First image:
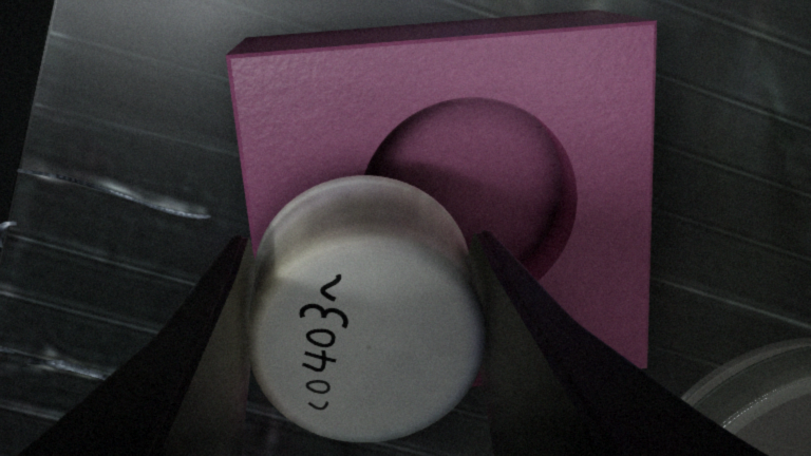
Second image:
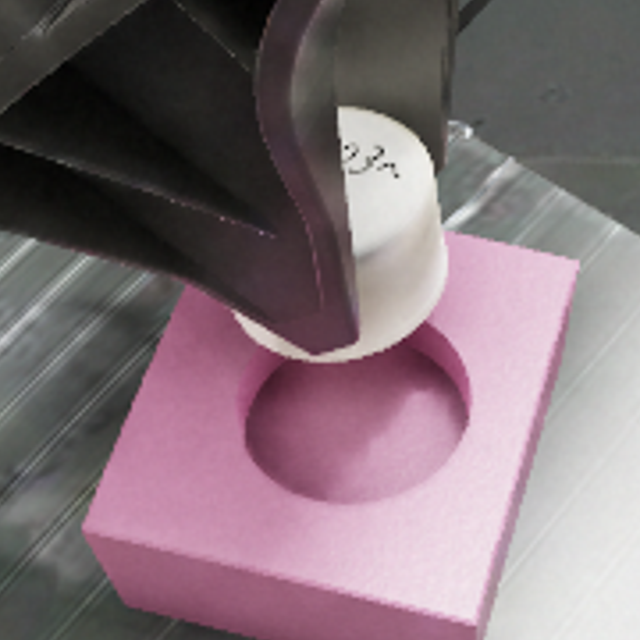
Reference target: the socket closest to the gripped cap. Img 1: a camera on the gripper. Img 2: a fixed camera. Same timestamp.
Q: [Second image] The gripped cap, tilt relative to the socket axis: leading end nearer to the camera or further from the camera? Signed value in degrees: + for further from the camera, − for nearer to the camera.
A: -2
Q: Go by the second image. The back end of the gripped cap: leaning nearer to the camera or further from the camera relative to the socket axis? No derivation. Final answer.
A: Further
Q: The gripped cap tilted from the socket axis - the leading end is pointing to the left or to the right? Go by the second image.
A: Right
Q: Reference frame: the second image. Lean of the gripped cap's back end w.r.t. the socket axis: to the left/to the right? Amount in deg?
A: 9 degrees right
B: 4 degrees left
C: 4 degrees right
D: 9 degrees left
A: B
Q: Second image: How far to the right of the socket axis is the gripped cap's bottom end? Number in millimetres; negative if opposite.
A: -1
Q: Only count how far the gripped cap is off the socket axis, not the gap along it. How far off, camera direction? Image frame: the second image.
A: 24 mm too far from the camera.
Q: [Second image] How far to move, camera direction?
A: 24 mm toward the camera.
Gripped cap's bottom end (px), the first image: [363, 276]
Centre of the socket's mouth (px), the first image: [469, 207]
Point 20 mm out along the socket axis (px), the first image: [487, 241]
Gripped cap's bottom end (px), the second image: [337, 273]
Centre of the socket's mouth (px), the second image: [353, 398]
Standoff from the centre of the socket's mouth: 7 mm
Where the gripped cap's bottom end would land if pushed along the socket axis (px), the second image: [339, 294]
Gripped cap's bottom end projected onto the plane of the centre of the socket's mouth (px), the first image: [362, 263]
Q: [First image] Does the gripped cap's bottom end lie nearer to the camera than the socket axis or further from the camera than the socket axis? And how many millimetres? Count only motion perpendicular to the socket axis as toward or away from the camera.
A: 5 mm further
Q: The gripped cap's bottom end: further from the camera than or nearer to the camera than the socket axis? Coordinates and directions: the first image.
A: Further
